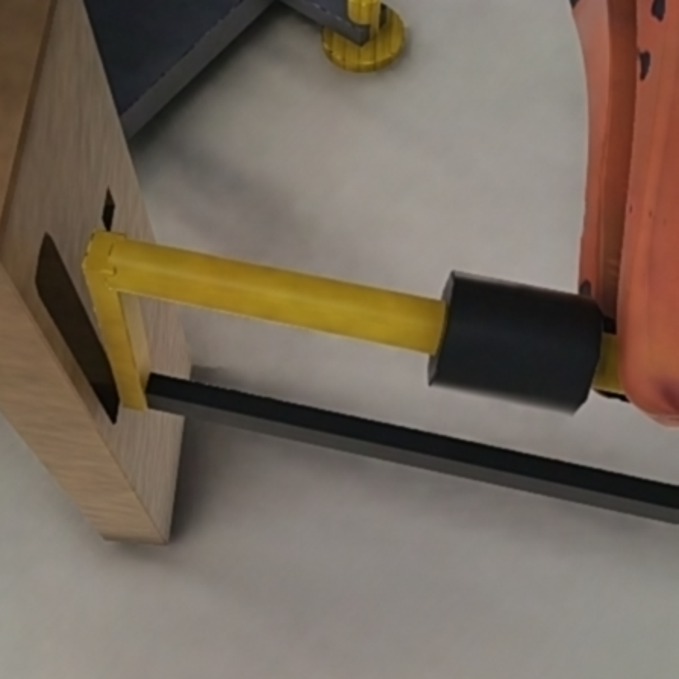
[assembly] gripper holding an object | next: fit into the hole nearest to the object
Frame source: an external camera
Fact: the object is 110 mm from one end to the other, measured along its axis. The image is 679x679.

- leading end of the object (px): [110, 332]
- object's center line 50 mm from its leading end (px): [436, 401]
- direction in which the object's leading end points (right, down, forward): [-0.97, -0.20, 0.13]
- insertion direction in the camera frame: [-0.99, -0.05, 0.16]
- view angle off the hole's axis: 75°
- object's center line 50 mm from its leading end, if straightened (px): [444, 353]
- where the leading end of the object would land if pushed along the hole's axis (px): [84, 330]

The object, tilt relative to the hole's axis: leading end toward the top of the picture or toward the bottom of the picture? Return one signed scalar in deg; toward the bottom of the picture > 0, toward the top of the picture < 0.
-8

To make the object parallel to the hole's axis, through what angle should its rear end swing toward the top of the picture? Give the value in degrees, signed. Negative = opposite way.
8

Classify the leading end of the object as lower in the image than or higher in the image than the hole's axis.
higher

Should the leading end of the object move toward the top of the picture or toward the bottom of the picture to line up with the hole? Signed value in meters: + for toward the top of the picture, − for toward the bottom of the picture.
-0.002

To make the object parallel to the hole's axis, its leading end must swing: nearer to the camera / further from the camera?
further

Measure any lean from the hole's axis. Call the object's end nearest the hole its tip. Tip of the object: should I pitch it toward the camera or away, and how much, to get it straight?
Away, 2°
